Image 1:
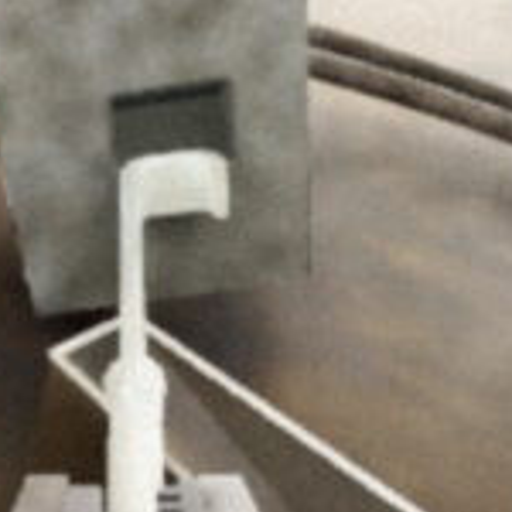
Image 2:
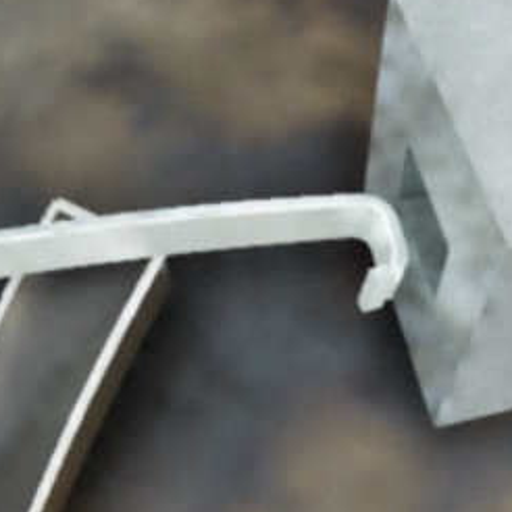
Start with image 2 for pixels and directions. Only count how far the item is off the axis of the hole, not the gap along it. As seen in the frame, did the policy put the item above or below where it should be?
Below

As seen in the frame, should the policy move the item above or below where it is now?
Above

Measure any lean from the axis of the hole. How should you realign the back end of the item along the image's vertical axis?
Tilt it down

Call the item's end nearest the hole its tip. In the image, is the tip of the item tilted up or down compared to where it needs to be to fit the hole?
down

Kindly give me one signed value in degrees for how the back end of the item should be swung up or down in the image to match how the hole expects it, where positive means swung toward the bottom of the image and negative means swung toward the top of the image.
+5°

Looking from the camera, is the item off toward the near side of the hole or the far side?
Far side

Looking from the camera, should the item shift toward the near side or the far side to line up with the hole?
Near side

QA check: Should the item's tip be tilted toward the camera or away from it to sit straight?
The tip should be tilted 7° toward the camera.

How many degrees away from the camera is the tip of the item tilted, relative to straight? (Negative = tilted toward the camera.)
7°

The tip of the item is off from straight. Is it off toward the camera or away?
away
